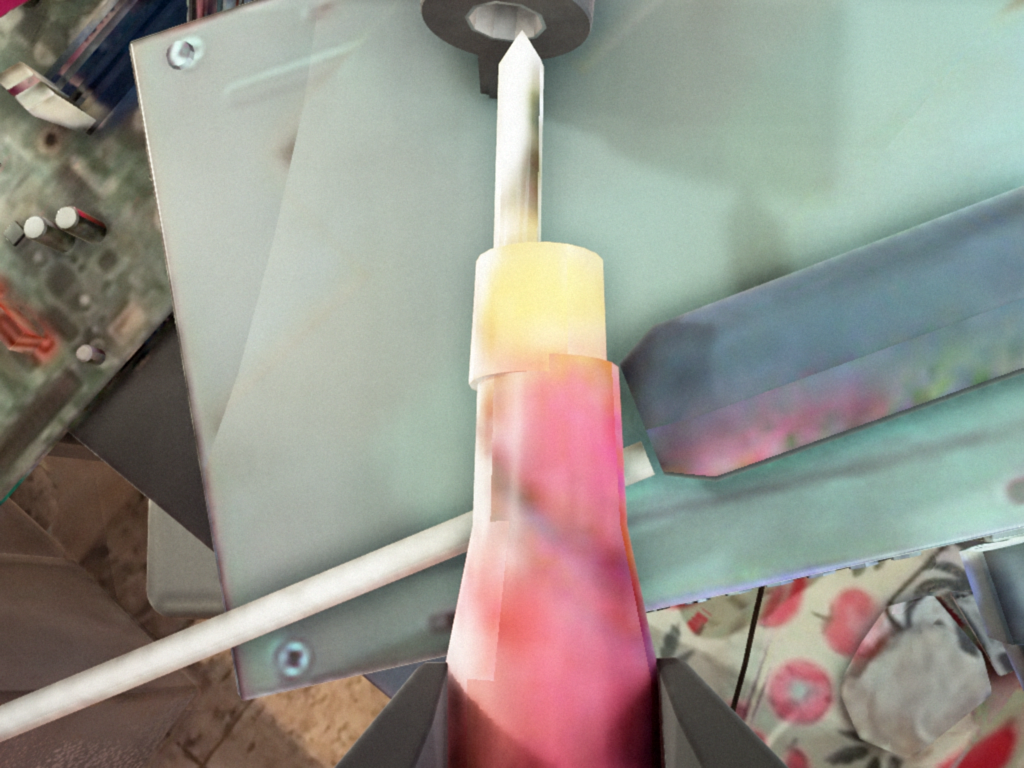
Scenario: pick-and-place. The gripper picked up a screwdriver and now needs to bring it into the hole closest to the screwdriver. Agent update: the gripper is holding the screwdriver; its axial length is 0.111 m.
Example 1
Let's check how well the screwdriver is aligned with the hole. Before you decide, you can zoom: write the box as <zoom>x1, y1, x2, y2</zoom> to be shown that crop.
<zoom>380, 0, 680, 300</zoom>
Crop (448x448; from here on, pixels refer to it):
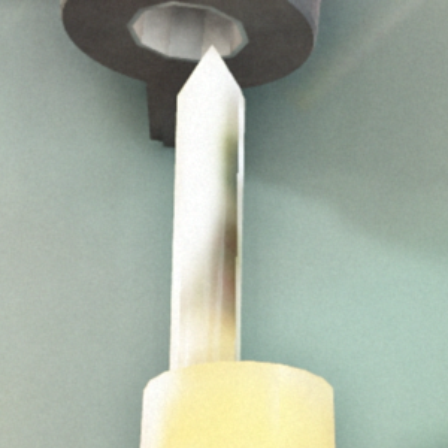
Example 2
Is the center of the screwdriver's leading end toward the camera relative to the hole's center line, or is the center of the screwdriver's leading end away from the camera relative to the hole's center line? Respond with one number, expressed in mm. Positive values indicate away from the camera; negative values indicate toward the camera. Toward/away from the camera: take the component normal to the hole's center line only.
-2.3
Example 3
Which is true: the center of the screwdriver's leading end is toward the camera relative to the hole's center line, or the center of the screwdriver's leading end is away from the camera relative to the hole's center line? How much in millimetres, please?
Toward, 2.3 mm
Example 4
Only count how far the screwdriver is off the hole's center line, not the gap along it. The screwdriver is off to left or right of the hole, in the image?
Right
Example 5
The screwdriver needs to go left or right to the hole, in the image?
Left
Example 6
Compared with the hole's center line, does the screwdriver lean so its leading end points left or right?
Left
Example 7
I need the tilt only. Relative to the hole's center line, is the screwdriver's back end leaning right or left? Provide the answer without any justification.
Right
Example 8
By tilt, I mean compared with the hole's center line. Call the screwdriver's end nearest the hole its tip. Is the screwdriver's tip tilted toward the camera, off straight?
No.
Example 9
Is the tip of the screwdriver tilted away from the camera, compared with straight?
Yes
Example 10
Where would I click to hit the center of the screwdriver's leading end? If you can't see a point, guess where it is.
(212, 44)
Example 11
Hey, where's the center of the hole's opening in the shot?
(187, 33)
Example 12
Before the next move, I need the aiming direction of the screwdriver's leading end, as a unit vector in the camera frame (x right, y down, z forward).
[0.02, -0.98, 0.22]
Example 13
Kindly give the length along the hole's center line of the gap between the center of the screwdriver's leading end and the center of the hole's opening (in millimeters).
1.9 mm
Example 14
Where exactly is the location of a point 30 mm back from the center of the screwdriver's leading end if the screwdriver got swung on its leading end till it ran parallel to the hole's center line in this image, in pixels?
(177, 389)
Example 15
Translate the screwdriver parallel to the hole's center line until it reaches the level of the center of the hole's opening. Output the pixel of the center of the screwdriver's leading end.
(214, 23)
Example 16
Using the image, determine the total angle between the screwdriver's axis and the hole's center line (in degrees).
7°
